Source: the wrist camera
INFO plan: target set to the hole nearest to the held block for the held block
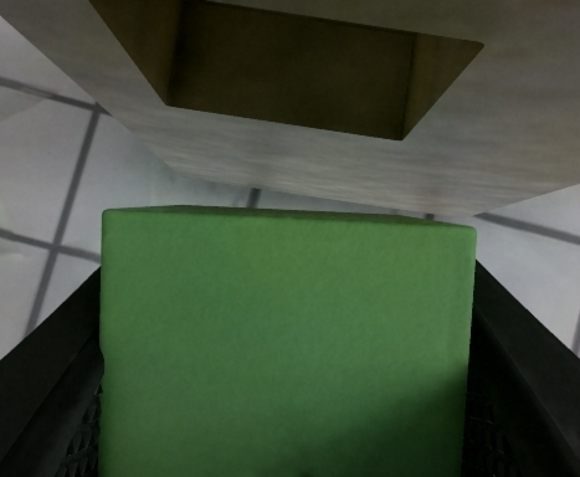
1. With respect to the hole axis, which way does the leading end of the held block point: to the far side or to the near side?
Near side
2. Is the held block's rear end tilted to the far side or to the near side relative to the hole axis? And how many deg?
Far side, 7 degrees
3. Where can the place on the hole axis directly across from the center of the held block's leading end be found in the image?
[265, 205]
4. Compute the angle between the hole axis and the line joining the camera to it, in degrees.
72 degrees
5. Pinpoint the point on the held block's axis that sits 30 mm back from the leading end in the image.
[278, 458]
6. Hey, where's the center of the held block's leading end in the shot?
[289, 212]
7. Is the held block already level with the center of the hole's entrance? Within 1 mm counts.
No
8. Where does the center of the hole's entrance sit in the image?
[283, 83]
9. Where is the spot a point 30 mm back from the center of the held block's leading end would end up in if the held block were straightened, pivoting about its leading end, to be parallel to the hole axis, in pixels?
[252, 468]
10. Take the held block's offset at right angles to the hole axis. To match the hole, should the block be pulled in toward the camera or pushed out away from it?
Pulled in
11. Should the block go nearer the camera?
Yes
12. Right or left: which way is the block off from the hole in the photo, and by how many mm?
Right, 2.9 mm
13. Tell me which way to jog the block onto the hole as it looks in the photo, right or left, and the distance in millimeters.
Left, 2.9 millimeters
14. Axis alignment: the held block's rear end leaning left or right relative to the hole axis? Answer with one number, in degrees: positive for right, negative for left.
6
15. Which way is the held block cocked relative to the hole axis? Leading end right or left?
Left
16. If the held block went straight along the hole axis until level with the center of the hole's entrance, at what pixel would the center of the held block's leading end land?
[306, 97]
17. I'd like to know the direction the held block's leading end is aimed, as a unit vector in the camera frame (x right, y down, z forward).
[0.05, -1.00, -0.07]
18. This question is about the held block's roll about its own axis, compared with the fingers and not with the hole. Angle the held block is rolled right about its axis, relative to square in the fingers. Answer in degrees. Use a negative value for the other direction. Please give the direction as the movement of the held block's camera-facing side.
-1
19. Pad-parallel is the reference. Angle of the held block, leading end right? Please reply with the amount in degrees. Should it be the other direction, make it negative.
1
